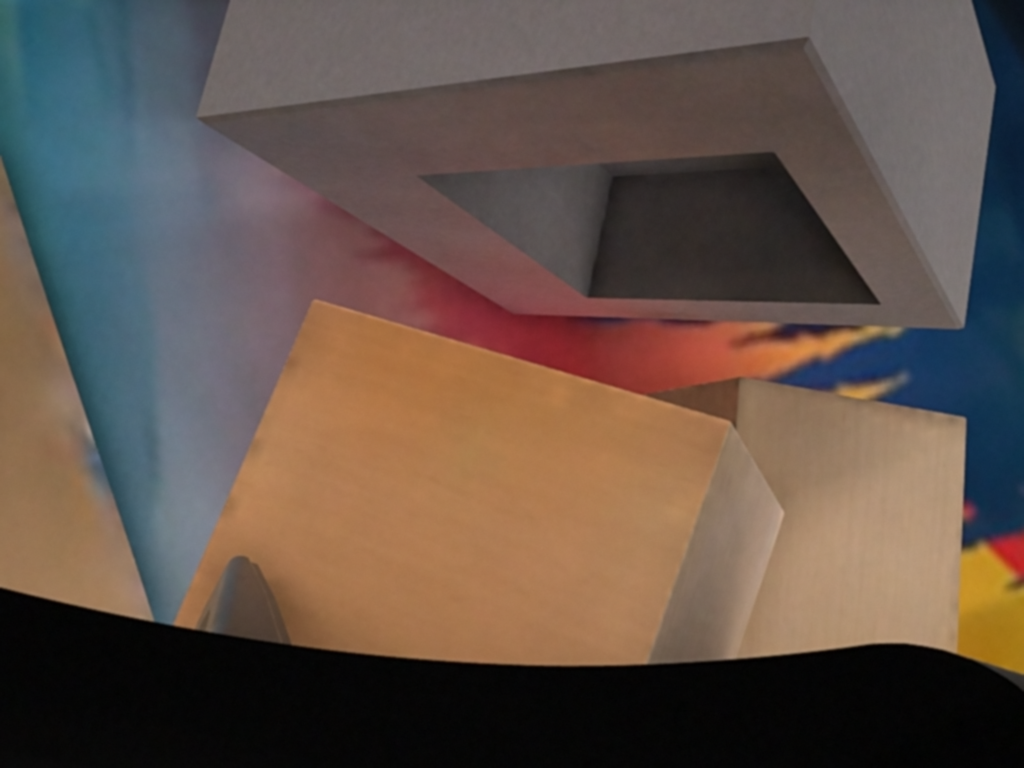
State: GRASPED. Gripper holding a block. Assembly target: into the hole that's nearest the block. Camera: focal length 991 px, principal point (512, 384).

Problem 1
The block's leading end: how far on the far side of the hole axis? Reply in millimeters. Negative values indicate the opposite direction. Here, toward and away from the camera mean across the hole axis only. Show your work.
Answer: Leading end at (570, 414), hole at (657, 242)
Gap along the axis ≈ 35.1 mm
Pushed straight in, it lands at (614, 197)
Its miss has a component of 36.7 px nearer to the camera
Scale that way ≈ 2.24 px/mm
Offset = 36.7 / 2.24 = 16.4 mm
Answer: -16.4
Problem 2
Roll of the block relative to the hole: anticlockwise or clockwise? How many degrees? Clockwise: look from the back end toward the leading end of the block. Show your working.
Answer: Across its leading end, its midline runs from (406, 363) to (764, 475)
Matched to the hole, that would run from (425, 375) to (754, 464)
So it's rolled about 12° clockwise
Answer: 12 degrees clockwise
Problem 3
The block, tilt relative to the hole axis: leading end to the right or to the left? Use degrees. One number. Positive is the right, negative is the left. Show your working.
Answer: Leading end at (570, 414)
30 mm back along its center line: (497, 606)
If it were straight, that would be at (529, 615)
The difference has a component of 32.7 px to the left
At about 6.93 px/mm, that's 32.7 / 6.93 = 4.7 mm
Its back end leans asin(4.7 / 30) = 9° that way, so its leading end points to the right
Answer: 9
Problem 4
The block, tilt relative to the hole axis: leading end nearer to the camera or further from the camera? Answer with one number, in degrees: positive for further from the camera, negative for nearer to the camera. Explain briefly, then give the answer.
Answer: If it were straight, the block would be seen about 80° from end-on
It's seen about 81° from end-on
Its back end leans 81 - 80 = 1° further from the camera, so its leading end points nearer to the camera
Answer: -1
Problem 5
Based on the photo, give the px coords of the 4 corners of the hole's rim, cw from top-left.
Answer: (415, 175), (774, 151), (881, 304), (586, 298)
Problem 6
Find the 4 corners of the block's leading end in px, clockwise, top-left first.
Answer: (312, 297), (732, 420), (785, 511), (474, 410)
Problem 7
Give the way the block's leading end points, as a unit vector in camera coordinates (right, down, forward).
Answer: [0.36, -0.92, 0.16]
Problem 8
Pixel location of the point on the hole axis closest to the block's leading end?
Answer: (619, 441)
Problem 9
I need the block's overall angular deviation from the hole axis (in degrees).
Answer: 9
